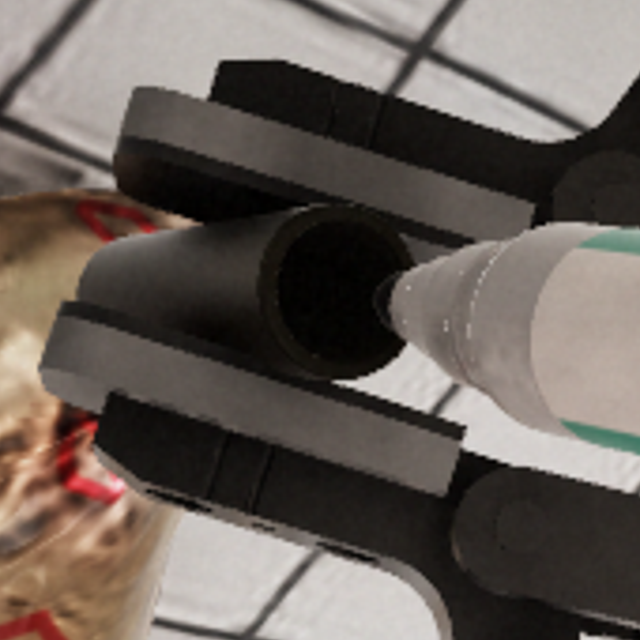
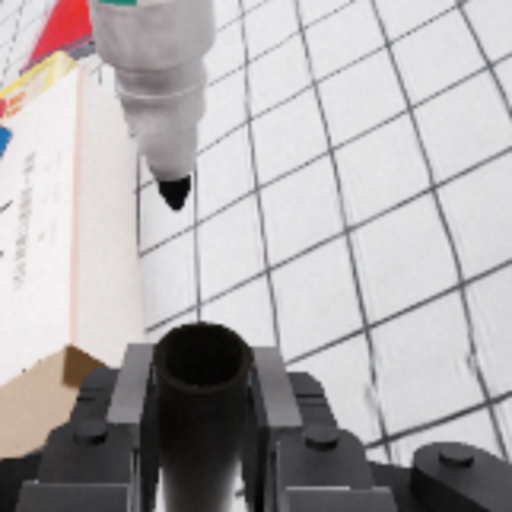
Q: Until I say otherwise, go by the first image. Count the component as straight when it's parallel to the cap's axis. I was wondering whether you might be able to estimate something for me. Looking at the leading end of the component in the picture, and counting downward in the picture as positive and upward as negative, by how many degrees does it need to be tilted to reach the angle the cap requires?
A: +6°
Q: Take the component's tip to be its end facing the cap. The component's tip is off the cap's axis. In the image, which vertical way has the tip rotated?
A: Up
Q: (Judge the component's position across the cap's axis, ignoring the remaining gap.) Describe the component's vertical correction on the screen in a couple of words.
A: Move it up
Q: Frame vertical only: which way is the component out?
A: Toward the bottom
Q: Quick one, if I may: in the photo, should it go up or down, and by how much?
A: Up, 0.7 mm
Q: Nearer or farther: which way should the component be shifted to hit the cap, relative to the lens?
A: Farther
